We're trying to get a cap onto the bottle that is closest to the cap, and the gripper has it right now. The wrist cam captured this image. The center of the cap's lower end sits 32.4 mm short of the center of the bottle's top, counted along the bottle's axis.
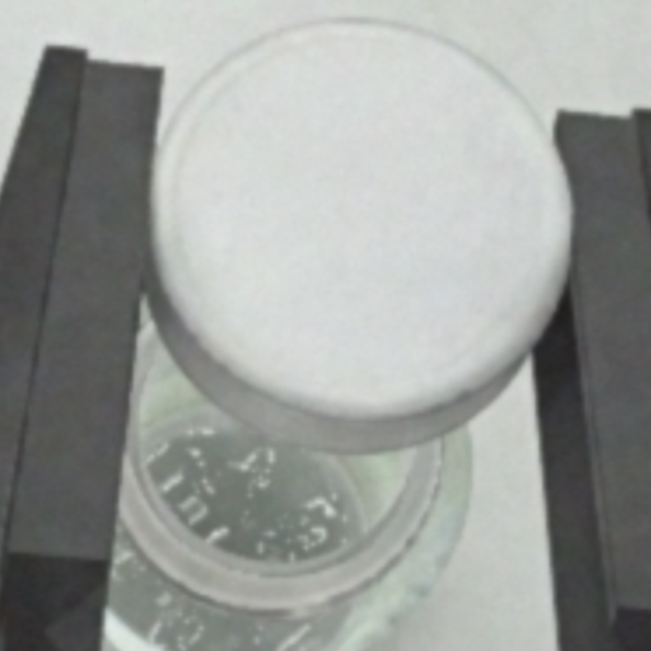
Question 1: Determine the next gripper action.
Swing the cap's top 6 deg toward the bottom of the picture, pivoting on its bottom. Shift the cap 4.6 mm left and 11.9 mm toward the bottom of the picture. Then push it straight on.
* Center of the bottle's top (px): [279, 421]
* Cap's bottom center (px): [347, 253]
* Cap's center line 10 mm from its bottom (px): [359, 218]
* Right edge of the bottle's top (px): [434, 423]
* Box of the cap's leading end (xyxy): [139, 63, 551, 456]
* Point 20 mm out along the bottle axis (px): [291, 392]
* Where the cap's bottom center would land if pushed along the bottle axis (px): [319, 318]
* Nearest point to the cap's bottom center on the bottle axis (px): [300, 372]
